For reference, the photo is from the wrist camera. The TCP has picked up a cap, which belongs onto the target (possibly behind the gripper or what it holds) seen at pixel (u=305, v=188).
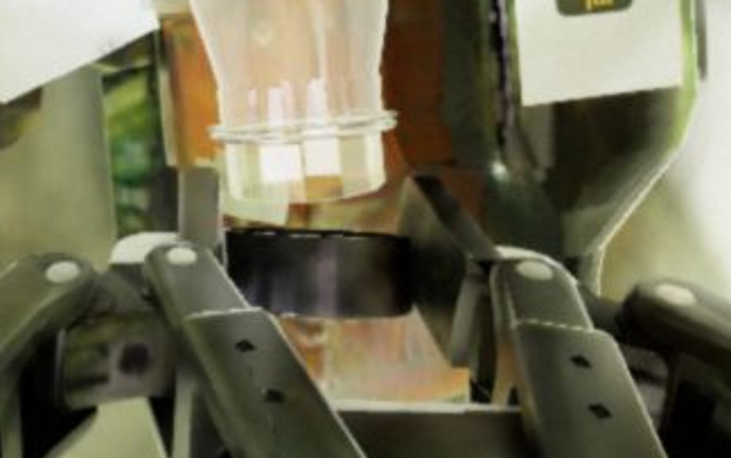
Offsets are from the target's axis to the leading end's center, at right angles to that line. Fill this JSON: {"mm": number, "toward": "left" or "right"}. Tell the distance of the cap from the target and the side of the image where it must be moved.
{"mm": 1, "toward": "left"}
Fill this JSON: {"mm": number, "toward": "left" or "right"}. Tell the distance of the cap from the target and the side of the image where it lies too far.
{"mm": 1, "toward": "right"}
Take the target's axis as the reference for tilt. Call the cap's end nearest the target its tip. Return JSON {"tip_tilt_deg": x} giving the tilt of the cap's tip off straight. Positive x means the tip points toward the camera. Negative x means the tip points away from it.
{"tip_tilt_deg": -10.4}
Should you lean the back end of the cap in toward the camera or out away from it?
away
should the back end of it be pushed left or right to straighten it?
right
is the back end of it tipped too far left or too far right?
left
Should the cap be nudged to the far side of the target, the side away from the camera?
Yes
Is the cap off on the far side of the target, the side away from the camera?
No
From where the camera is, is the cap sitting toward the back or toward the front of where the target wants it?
front
